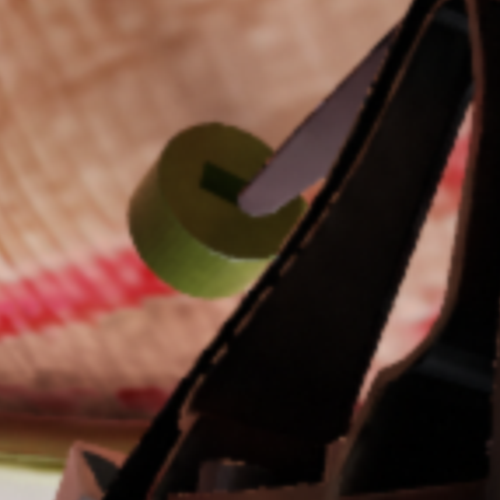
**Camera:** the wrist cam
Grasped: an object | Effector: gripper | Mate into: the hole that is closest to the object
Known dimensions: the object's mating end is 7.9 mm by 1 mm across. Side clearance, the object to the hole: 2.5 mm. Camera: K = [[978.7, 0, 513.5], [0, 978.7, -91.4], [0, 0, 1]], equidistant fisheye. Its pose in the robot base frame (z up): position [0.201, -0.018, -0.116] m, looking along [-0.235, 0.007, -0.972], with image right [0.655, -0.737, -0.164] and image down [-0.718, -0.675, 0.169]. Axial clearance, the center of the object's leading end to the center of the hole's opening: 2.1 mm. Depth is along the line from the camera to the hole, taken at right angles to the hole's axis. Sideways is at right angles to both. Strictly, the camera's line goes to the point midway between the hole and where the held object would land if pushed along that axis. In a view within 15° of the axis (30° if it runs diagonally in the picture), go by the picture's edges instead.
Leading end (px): (246, 210)
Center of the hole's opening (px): (233, 189)
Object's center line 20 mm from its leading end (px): (302, 166)
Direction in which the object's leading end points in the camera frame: [-0.64, 0.57, 0.52]
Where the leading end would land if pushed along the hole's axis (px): (241, 216)
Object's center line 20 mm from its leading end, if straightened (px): (298, 153)
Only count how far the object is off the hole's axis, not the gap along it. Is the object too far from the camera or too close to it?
Too close to the camera, by 3.4 mm.
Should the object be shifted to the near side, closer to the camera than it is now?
No
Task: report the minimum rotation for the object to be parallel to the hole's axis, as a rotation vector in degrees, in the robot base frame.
[-1, 4, 5]
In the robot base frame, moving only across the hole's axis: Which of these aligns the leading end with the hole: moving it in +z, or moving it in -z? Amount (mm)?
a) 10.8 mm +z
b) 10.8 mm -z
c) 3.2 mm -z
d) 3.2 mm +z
c
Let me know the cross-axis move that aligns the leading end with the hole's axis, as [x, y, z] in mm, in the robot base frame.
[0.8, 4.2, -3.2]
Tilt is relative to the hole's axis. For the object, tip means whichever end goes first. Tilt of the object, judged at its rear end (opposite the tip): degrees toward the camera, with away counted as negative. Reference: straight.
4°
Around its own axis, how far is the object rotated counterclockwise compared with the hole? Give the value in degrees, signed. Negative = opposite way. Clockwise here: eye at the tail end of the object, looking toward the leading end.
6
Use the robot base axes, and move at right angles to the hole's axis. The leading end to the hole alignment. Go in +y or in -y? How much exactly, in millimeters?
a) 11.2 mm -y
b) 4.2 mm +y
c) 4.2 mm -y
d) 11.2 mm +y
b
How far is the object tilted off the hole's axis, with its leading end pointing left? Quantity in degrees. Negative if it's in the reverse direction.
5
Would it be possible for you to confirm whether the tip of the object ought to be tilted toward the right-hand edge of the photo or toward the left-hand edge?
It ought to be tilted toward the right-hand edge.
